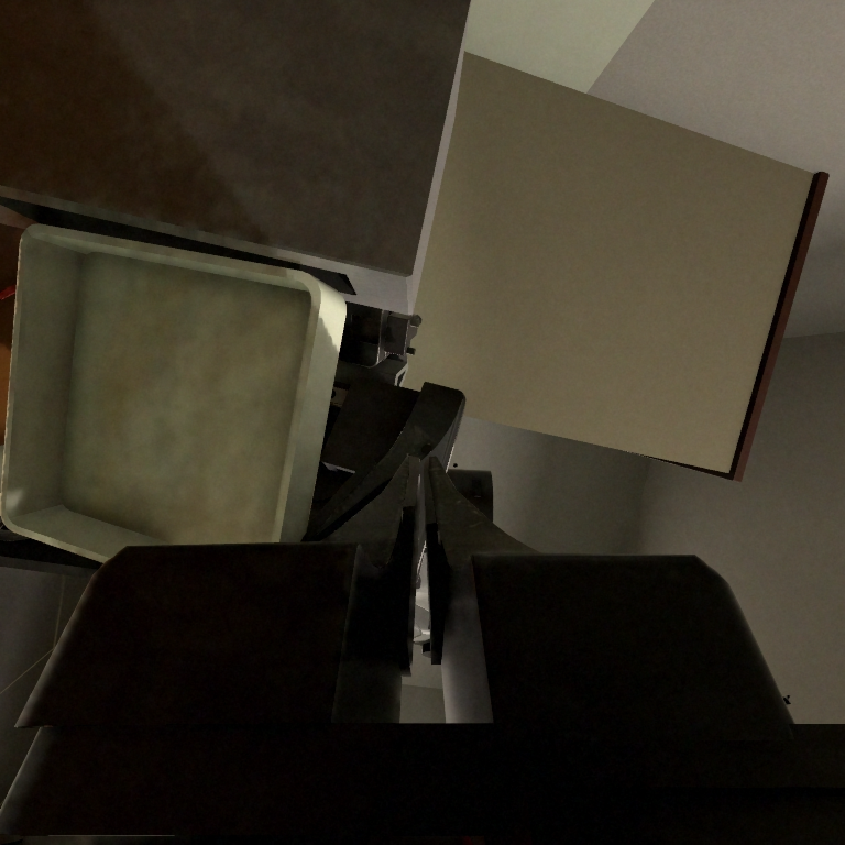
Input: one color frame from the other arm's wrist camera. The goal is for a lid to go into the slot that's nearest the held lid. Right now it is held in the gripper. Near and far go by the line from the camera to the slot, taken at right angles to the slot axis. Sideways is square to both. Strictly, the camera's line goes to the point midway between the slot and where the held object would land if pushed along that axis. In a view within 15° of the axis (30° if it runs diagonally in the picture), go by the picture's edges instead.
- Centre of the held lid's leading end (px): (188, 256)
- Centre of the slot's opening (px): (183, 248)
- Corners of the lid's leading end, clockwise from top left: (27, 221), (317, 273), (345, 291), (90, 243)
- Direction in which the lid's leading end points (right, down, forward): [0.21, -0.97, -0.13]
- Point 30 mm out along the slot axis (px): (160, 370)
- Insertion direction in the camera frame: [0.21, -0.98, -0.05]
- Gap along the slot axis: 1.4 mm
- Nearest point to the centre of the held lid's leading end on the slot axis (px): (182, 253)
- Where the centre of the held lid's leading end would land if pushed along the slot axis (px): (189, 251)

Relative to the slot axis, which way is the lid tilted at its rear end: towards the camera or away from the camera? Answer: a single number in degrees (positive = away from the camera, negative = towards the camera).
4

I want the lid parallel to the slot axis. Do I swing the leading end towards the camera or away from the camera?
Away

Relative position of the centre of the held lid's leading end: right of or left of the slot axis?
Right

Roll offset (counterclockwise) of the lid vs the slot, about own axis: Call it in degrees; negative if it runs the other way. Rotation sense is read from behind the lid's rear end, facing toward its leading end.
11

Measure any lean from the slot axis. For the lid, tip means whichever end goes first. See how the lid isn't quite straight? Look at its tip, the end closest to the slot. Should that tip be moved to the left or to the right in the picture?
Right

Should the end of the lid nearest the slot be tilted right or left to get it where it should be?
right
